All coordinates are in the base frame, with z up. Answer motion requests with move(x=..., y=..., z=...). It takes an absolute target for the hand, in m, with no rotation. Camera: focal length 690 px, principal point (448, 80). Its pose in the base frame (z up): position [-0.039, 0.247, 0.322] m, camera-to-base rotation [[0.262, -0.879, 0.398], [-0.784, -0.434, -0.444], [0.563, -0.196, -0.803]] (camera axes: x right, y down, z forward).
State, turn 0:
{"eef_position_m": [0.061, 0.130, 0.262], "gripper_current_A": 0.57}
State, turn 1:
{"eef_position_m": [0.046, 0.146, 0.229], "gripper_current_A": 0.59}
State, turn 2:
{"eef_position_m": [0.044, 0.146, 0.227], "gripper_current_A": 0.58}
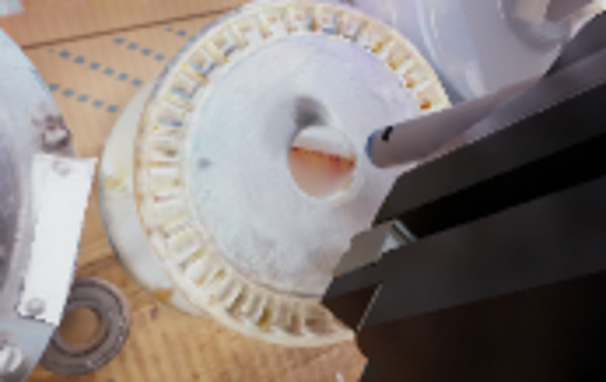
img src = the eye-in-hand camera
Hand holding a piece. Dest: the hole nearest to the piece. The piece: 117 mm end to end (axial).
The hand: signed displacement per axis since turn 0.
[-0.017, 0.016, -0.035]
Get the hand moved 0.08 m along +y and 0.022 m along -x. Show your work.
Now at [0.044, 0.146, 0.227]
Move by [-0.022, 0.080, 0.000]
x: 0.044 - 0.022 = 0.022
y: 0.146 + 0.080 = 0.226
z: 0.227 + 0.000 = 0.227
Answer: move(x=0.022, y=0.226, z=0.227)
